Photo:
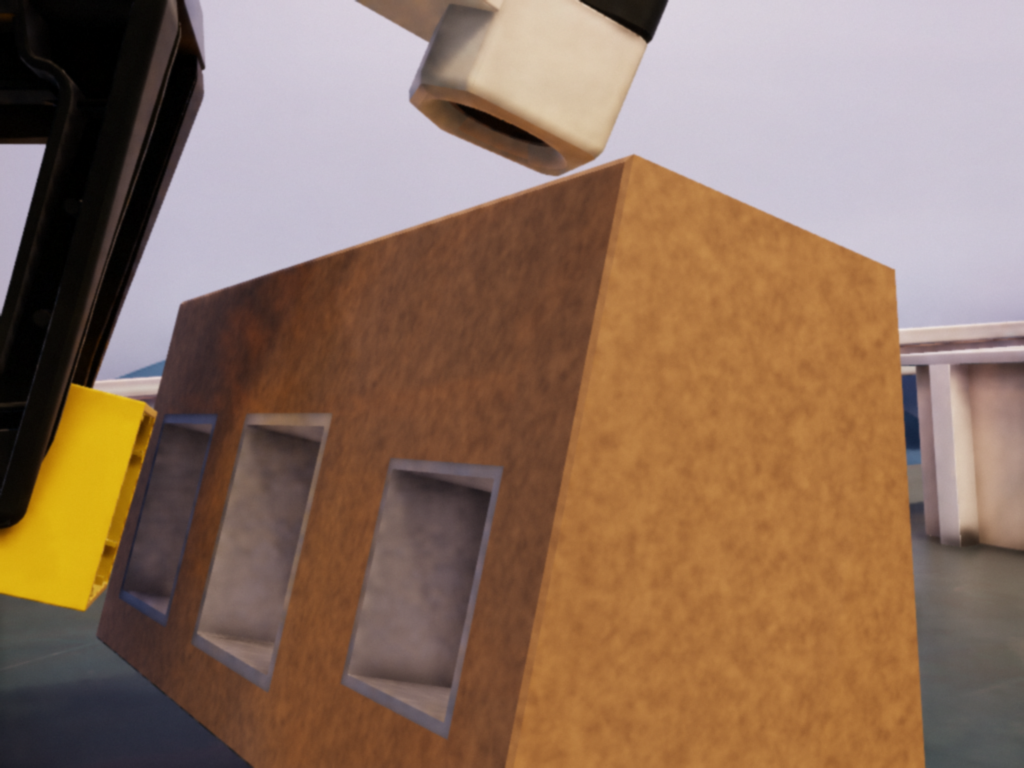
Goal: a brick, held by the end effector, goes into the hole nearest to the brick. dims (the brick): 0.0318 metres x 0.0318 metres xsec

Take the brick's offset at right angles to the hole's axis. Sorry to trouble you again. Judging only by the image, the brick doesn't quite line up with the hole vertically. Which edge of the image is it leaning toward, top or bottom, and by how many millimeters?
Top, 1.5 mm
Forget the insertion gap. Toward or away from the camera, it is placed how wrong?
Too far away from the camera
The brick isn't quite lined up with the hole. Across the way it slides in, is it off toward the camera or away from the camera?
away
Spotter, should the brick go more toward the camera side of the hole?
Yes
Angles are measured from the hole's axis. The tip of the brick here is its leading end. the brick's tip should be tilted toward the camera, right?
no
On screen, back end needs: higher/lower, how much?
Lower, 3°
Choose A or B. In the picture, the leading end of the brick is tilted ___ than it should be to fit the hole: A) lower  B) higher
A
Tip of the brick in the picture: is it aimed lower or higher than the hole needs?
lower
